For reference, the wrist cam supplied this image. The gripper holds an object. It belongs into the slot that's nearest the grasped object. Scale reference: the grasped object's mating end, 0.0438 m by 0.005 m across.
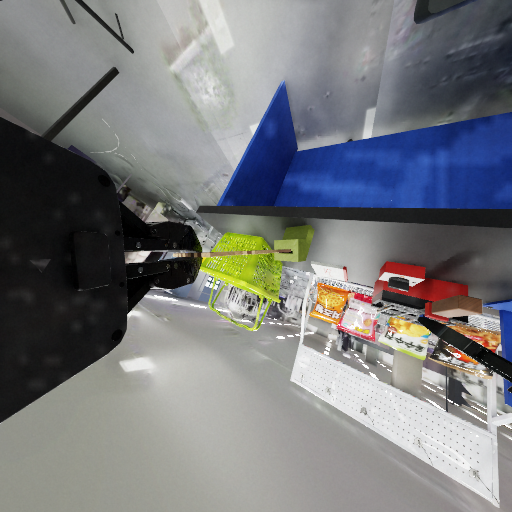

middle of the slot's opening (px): x=284, y=252
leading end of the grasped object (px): x=277, y=250
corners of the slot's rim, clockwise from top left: x=277, y=250, x=292, y=250, x=292, y=253, x=277, y=253
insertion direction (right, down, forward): [0.76, -0.06, 0.65]
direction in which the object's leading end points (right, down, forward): [0.73, -0.05, 0.68]

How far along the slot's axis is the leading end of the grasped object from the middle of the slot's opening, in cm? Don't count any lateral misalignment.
Can't tell exactly from this far: about 2.00 to 5.80 cm. A closer look would help.
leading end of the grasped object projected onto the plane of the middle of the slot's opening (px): x=288, y=250

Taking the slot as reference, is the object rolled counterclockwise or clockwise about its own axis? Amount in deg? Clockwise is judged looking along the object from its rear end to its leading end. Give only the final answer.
1.9° counterclockwise

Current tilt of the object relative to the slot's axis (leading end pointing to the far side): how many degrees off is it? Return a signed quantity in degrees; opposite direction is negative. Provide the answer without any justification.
1.9

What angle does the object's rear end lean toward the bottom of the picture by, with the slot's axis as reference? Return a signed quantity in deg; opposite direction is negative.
-0.2

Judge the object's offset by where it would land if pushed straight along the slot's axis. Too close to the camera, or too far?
Too close.

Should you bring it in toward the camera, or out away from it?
Out away from it
